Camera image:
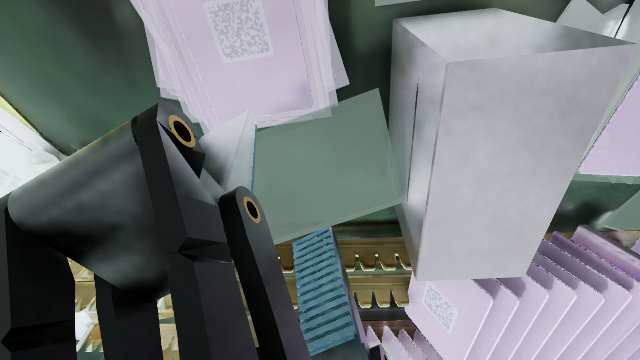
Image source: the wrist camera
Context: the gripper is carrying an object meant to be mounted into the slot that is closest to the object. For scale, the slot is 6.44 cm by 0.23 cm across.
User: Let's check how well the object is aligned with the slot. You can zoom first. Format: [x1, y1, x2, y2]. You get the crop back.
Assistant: [250, 50, 520, 320]
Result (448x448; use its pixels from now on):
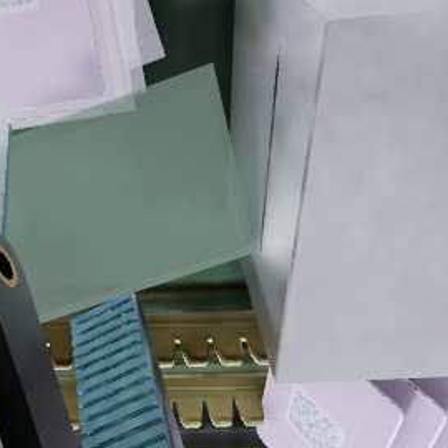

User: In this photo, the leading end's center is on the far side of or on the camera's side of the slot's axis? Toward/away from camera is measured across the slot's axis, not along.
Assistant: far side

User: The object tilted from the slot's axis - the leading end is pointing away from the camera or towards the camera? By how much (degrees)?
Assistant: 0°

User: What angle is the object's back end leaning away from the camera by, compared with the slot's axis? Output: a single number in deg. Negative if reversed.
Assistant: 0

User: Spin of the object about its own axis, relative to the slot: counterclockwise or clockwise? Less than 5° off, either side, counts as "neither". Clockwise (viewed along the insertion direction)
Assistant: neither

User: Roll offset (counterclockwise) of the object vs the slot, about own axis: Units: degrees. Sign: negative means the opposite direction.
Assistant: 1

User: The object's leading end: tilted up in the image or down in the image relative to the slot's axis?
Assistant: up

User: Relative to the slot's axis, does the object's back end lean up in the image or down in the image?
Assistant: down

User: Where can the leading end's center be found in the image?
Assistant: [236, 169]

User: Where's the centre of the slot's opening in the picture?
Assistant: [268, 167]

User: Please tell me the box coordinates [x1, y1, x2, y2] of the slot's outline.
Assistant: [259, 46, 279, 258]

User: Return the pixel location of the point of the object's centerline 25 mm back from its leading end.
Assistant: [152, 198]

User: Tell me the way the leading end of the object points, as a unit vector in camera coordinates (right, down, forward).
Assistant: [0.94, -0.33, -0.09]

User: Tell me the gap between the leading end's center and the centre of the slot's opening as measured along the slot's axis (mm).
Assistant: 7

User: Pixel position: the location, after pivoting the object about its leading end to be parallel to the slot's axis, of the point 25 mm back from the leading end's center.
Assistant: [147, 176]
